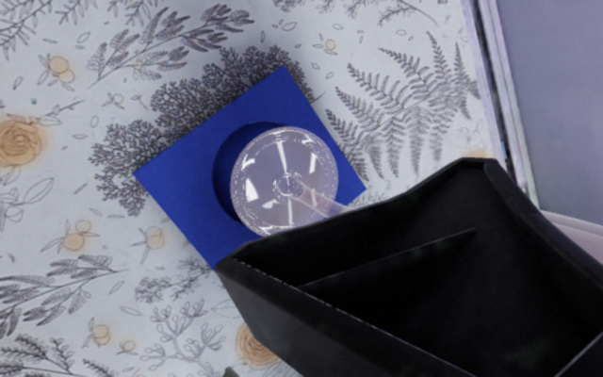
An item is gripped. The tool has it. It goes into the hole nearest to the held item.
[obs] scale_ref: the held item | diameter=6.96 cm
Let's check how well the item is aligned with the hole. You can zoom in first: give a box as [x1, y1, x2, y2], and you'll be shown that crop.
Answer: [140, 10, 390, 260]
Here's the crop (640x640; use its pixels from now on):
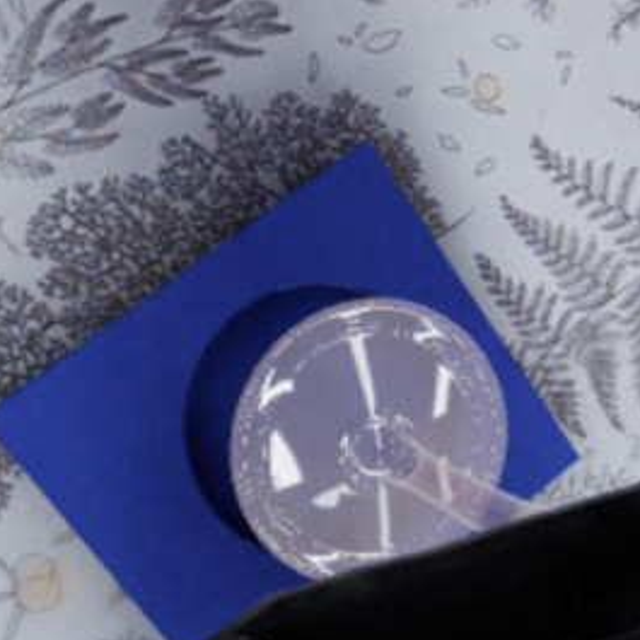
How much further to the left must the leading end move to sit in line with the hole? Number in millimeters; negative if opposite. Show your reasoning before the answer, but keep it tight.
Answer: Leading end at (373, 444), hole at (327, 424)
Gap along the axis ≈ 14.7 mm
Pushed straight in, it lands at (357, 440)
Its miss has a component of 29.7 px to the right
Scale that way ≈ 3.88 px/mm
Offset = 29.7 / 3.88 = 7.7 mm
So: 7.7
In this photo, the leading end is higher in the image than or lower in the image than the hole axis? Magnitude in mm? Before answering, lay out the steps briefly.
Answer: Leading end at (373, 444), hole at (327, 424)
Gap along the axis ≈ 14.7 mm
Pushed straight in, it lands at (357, 440)
Its miss has a component of 17.1 px toward the bottom of the picture
Scale that way ≈ 3.98 px/mm
Offset = 17.1 / 3.98 = 4.3 mm
So: 4.3 mm lower
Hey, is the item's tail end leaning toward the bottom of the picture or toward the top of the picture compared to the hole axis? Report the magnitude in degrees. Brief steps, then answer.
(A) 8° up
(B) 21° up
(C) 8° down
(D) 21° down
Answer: Leading end at (373, 444)
50 mm back along its center line: (463, 497)
If it were straight, that would be at (441, 461)
The difference has a component of 36.5 px toward the bottom of the picture
At about 5.1 px/mm, that's 36.5 / 5.1 = 7.2 mm
Its tail end leans asin(7.2 / 50) = 8° that way, so its leading end points toward the top of the picture
So: C
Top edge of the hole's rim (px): (327, 281)
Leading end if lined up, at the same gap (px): (341, 427)
